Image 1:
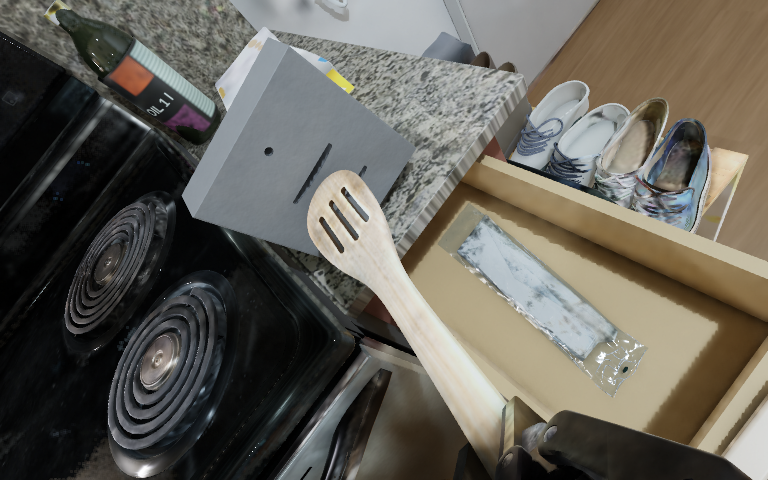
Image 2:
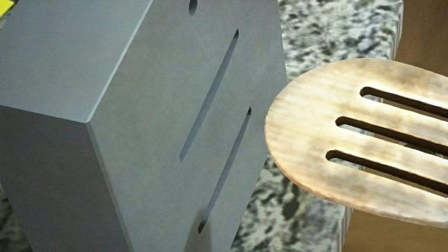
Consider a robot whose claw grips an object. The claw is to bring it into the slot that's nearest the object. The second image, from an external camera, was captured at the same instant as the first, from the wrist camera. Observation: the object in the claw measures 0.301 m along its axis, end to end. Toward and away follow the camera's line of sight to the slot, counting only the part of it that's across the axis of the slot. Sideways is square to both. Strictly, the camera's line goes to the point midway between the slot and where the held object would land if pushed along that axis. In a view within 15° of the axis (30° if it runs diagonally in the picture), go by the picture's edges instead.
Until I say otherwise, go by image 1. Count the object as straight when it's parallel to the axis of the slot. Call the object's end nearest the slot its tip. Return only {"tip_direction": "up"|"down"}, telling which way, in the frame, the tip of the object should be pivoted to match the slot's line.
{"tip_direction": "down"}
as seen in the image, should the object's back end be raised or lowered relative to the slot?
it should be raised.
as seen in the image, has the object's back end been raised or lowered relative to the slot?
it's been lowered.
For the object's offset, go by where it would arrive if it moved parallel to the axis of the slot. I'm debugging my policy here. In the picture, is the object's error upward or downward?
Downward
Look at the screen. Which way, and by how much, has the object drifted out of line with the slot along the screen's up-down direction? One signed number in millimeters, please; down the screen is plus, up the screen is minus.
+3 mm
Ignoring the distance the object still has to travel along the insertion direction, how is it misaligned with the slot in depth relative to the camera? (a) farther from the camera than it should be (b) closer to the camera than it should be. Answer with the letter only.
b
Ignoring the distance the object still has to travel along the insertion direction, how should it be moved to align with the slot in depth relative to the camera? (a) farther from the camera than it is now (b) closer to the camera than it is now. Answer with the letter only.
a
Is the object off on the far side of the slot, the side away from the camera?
No
